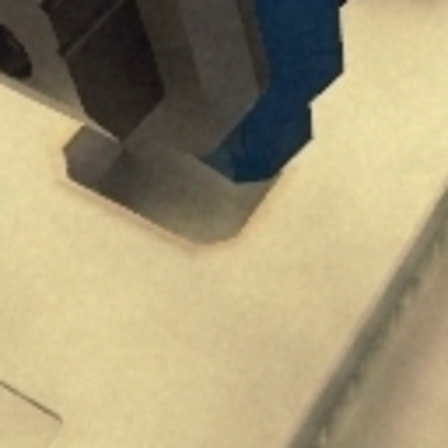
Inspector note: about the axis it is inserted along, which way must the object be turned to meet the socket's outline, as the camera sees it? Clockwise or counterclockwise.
counterclockwise
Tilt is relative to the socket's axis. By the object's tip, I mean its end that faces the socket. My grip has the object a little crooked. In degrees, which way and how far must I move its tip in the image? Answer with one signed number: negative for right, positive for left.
4.1°
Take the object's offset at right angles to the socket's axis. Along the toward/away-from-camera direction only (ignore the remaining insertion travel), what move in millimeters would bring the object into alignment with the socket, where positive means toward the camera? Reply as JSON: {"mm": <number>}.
{"mm": -5.6}
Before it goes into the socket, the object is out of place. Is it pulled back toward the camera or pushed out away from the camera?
Pulled back
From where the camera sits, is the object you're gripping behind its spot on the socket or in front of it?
In front
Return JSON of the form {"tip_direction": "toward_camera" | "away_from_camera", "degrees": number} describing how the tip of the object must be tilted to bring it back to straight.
{"tip_direction": "away_from_camera", "degrees": 5.6}
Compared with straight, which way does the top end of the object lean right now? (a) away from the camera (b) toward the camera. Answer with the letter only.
a
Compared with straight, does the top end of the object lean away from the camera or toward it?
away
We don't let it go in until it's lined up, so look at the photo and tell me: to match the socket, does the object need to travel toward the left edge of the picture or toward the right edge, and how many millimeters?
Toward the left edge, 4.7 mm
